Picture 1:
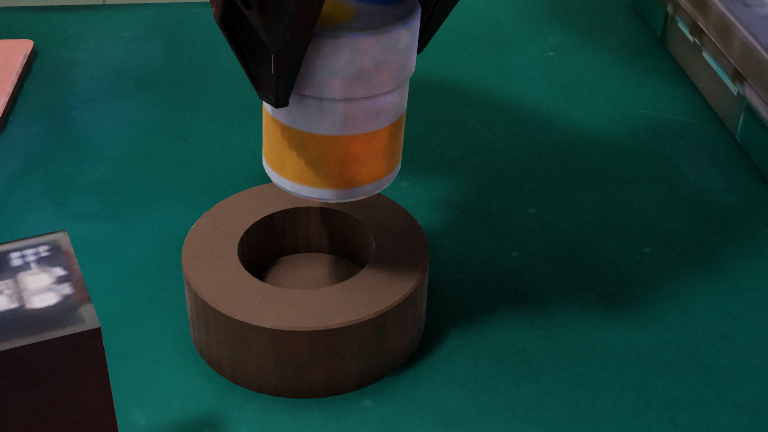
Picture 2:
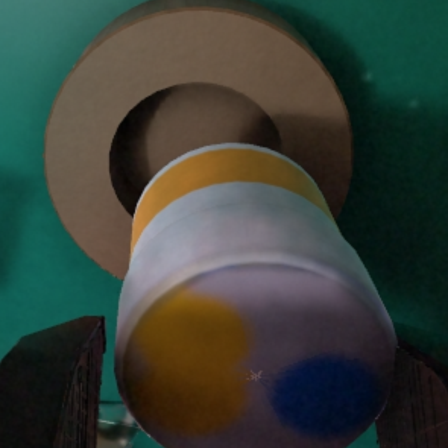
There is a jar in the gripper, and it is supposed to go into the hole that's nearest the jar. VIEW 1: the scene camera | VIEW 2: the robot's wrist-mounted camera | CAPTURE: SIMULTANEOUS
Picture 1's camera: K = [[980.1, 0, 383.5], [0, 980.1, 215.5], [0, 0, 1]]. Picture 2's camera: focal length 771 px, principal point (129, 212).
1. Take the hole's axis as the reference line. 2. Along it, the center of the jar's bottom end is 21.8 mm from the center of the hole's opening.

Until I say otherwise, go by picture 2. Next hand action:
Swing the jar's rear end 2° toward the camera, pivoting on its leading end. Shift the jar 5 mm left and 3 mm toward the camera. Then slide it straight in.
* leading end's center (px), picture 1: (332, 164)
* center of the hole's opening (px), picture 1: (306, 245)
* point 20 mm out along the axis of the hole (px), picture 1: (305, 174)
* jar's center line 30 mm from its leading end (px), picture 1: (336, 43)
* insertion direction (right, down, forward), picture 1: [-0.03, 0.81, 0.58]
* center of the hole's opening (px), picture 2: (195, 165)
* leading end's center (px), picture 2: (229, 228)
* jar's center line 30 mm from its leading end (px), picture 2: (242, 332)
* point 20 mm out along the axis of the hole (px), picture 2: (195, 206)
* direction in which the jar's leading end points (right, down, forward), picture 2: [0.06, -0.43, 0.90]
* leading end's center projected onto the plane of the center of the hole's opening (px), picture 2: (224, 180)
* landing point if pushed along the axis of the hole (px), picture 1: (332, 241)
